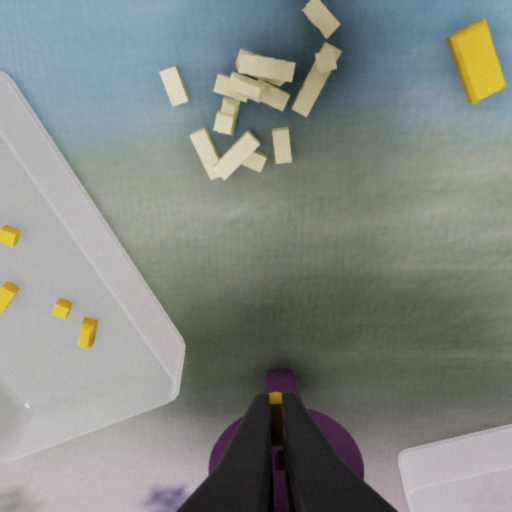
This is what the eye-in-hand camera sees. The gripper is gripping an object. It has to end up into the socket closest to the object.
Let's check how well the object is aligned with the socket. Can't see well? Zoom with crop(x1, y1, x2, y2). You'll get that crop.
crop(170, 352, 330, 512)
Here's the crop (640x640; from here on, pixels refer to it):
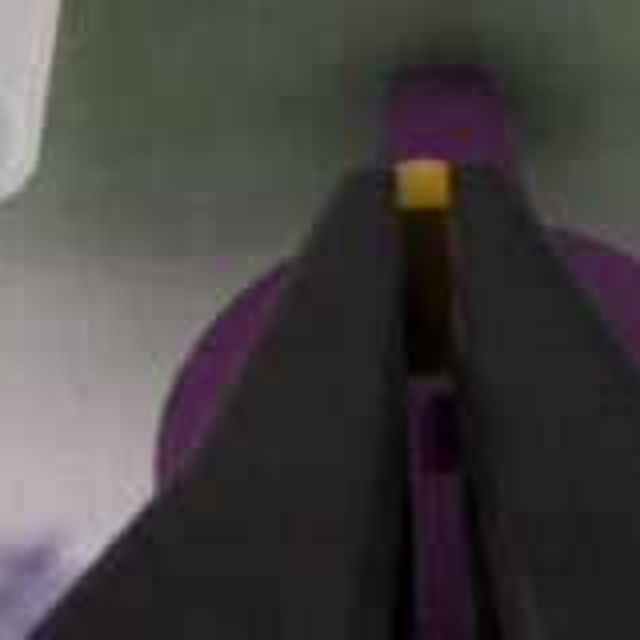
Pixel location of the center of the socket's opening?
(461, 432)
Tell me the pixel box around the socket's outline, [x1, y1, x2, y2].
[418, 392, 508, 473]
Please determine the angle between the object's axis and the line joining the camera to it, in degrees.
44.4
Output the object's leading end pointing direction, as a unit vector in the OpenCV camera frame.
[0.05, 0.90, 0.42]
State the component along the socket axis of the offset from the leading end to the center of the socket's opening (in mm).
13.1
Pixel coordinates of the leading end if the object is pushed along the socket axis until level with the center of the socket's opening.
(435, 502)
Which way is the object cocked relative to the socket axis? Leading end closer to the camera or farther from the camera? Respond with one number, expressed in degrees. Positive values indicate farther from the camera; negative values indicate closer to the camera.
-1.2
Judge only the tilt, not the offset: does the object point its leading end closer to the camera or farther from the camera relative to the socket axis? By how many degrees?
1.2° closer
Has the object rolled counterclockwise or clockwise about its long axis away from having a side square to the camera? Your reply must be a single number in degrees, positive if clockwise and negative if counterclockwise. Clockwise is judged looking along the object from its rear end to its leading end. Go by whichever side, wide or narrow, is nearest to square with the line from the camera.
-0.3
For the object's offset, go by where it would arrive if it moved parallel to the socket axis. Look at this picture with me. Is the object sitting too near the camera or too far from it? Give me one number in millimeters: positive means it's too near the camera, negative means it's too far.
+5.2 mm
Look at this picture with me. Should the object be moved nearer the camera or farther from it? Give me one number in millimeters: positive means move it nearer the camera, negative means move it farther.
-5.2 mm
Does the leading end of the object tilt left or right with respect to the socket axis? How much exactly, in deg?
0.1° left
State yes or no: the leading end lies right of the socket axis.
No
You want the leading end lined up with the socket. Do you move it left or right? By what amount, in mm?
1.8 mm right
